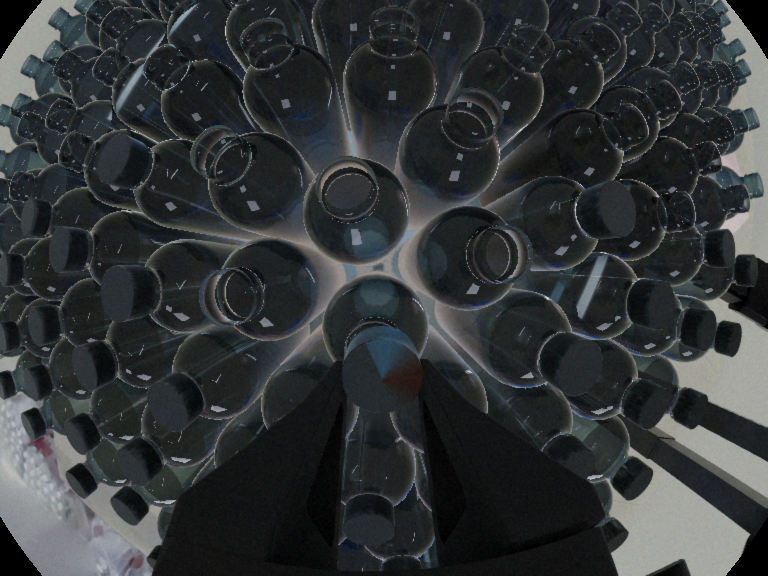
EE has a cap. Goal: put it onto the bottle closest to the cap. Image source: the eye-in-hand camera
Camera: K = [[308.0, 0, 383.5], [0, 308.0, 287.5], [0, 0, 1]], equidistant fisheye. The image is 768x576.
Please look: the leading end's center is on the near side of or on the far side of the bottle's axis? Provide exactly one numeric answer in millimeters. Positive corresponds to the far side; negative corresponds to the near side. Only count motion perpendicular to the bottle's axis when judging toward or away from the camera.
0

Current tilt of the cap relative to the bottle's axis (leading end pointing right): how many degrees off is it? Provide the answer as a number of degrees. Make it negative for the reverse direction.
0.2

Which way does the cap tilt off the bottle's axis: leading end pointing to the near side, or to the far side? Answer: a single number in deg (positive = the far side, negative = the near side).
-4.1
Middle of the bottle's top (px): [374, 356]
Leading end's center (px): [381, 360]
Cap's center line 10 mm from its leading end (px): [381, 370]
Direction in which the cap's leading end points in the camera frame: [-0.02, -0.14, 0.99]
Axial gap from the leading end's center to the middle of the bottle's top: 4 mm
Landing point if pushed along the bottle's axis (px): [381, 357]
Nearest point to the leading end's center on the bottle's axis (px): [374, 359]
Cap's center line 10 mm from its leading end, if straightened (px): [381, 368]
